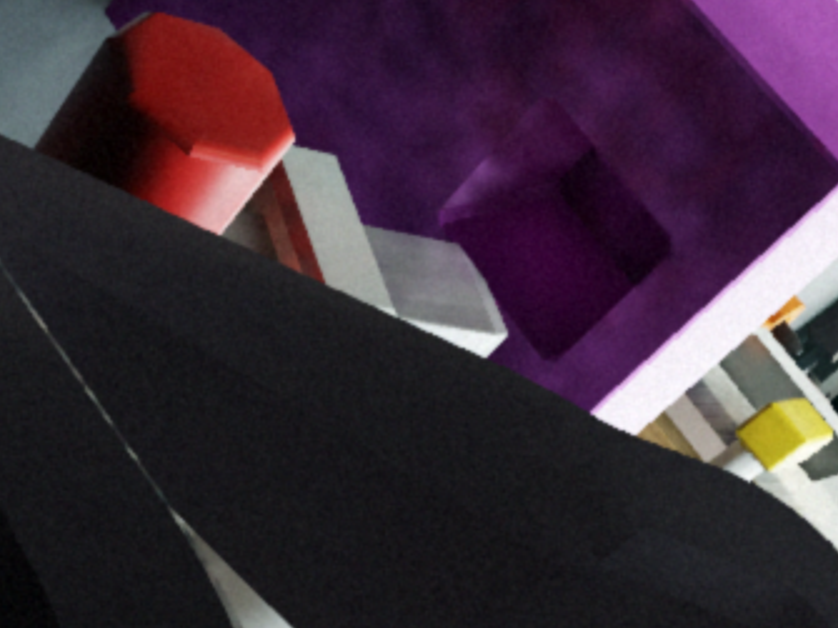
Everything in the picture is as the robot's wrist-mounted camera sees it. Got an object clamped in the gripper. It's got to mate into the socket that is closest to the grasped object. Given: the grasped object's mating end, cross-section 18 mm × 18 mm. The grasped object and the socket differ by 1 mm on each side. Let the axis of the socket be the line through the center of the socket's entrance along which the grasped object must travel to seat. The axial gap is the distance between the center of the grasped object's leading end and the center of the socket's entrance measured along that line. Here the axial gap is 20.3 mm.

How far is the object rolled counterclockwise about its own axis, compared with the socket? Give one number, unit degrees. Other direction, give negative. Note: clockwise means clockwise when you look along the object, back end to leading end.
0
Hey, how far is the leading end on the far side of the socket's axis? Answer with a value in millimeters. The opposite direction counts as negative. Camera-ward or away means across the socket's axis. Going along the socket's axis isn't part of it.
-3.1
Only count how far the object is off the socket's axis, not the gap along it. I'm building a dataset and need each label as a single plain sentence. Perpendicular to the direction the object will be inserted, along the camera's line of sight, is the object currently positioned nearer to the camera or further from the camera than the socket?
It is positioned nearer to the camera.
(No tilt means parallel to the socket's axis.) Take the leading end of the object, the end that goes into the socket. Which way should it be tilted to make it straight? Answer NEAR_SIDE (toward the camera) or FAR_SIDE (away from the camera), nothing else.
FAR_SIDE
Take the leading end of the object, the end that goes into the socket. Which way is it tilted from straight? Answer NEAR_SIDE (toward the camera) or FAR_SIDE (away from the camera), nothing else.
NEAR_SIDE
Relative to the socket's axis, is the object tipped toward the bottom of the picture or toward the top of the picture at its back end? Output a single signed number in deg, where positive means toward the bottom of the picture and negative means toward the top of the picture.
-21
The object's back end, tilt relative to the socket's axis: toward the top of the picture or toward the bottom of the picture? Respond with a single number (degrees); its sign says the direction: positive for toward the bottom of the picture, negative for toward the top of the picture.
-21
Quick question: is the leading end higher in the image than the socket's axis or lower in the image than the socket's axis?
Lower
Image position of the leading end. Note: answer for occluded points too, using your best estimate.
[477, 327]
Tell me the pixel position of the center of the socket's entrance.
[548, 230]
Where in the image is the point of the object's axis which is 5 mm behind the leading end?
[434, 320]
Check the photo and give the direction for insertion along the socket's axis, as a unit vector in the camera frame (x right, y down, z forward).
[0.67, -0.10, 0.74]
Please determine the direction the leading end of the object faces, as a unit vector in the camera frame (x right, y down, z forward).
[0.82, 0.20, 0.53]
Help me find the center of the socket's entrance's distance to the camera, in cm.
16.3 cm
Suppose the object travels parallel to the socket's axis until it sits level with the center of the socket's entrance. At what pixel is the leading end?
[595, 286]
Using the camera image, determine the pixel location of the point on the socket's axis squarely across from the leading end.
[428, 264]
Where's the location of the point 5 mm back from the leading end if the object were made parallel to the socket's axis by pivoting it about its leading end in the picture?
[444, 338]
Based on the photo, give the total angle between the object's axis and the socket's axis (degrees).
23
